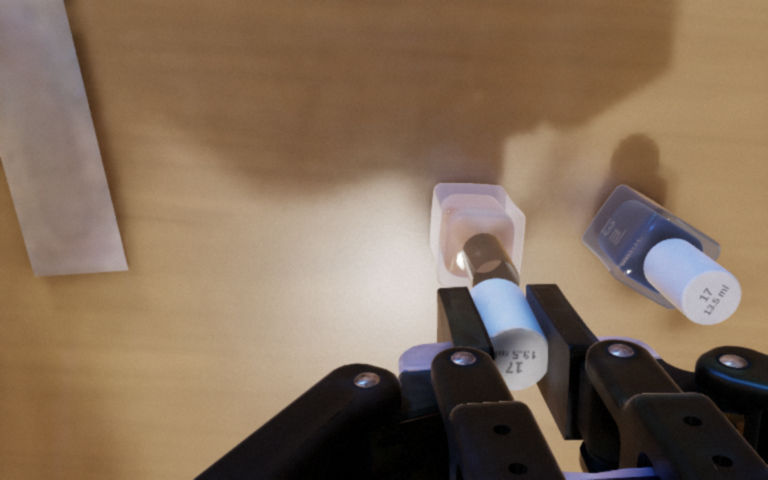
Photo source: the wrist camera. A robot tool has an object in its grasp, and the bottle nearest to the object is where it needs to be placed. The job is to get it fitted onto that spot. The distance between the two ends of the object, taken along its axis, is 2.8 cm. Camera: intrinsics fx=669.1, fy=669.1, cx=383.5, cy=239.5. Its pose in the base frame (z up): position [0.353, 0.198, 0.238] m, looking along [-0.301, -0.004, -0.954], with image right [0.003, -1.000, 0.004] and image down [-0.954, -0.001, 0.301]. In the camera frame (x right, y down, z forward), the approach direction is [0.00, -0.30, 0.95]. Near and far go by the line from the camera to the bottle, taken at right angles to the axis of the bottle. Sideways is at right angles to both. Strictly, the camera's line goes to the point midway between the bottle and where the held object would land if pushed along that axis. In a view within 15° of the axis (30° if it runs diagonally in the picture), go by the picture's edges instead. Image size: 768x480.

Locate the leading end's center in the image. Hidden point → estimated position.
[494, 308]

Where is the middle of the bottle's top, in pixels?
[496, 282]

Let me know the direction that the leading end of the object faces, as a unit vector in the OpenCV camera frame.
[-0.01, -0.32, 0.95]

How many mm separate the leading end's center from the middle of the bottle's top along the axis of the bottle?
9.0 mm

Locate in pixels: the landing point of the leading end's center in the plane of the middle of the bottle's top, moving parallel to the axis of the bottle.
[489, 295]

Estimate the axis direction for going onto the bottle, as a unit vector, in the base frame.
[0.00, 0.00, -1.00]

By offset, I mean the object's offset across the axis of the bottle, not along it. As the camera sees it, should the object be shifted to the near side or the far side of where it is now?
the near side

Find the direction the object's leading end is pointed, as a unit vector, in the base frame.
[0.02, 0.01, -1.00]

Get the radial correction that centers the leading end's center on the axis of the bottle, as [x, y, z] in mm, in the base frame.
[3.9, -1.6, 0.0]

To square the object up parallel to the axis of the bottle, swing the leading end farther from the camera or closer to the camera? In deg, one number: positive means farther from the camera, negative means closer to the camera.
1

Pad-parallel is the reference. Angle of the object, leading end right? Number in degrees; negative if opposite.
1

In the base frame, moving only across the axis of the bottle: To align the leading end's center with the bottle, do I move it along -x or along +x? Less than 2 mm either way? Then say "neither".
+x

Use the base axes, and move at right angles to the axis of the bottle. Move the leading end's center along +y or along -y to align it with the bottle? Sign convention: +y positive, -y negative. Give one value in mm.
-1.6
